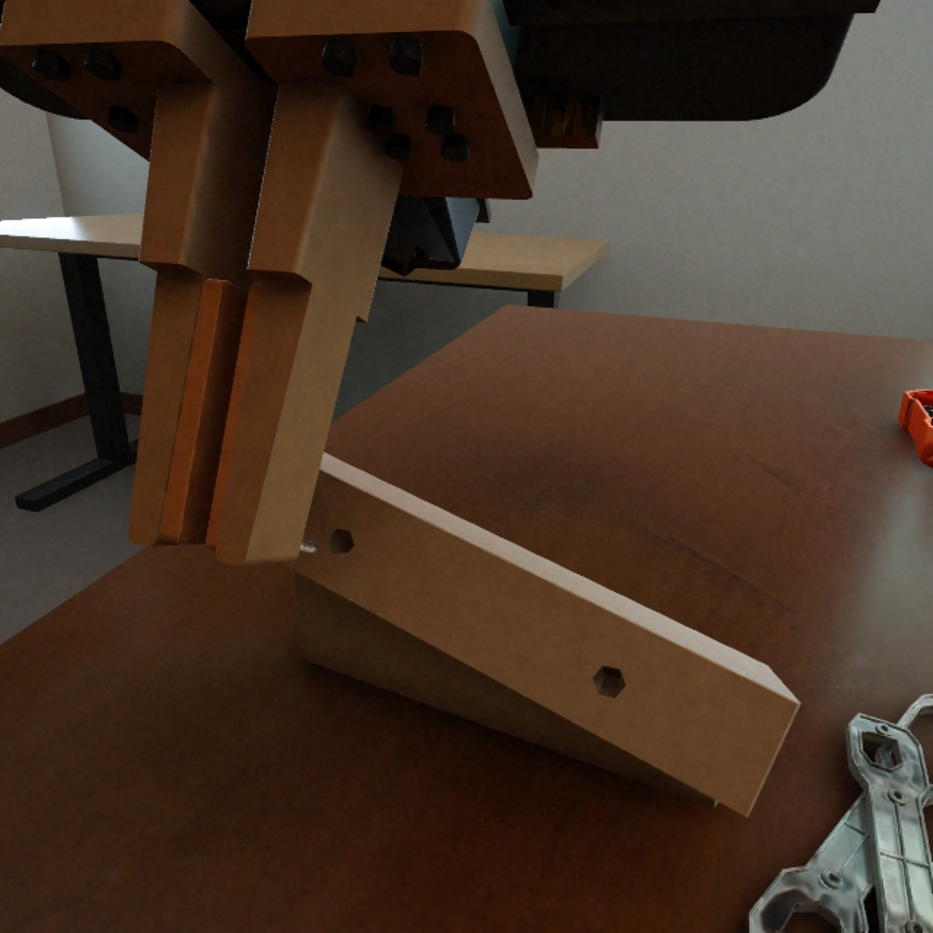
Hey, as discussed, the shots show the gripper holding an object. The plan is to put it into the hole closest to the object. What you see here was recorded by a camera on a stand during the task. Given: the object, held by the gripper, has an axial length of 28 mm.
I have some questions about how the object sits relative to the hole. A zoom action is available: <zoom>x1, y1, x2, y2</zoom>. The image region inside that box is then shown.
<zoom>280, 470, 430, 620</zoom>
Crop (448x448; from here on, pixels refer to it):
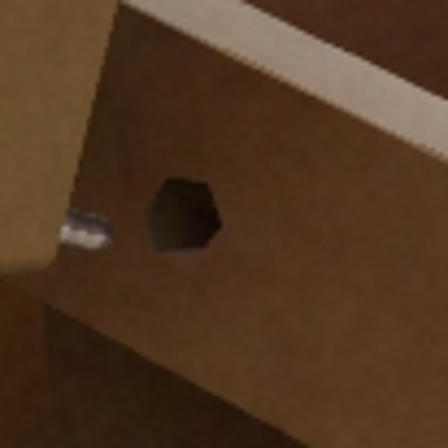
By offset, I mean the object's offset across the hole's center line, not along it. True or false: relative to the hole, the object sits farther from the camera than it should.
False
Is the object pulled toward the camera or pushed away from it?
pulled
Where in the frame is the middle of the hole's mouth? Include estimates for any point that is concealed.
(182, 217)
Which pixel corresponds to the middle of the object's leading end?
(99, 235)
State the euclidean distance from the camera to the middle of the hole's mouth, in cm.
13.7 cm
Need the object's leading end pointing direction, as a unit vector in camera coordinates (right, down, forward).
[0.25, 0.22, 0.94]
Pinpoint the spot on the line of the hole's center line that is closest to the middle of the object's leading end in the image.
(69, 221)
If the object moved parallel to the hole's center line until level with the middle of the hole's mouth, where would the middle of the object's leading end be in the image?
(209, 230)
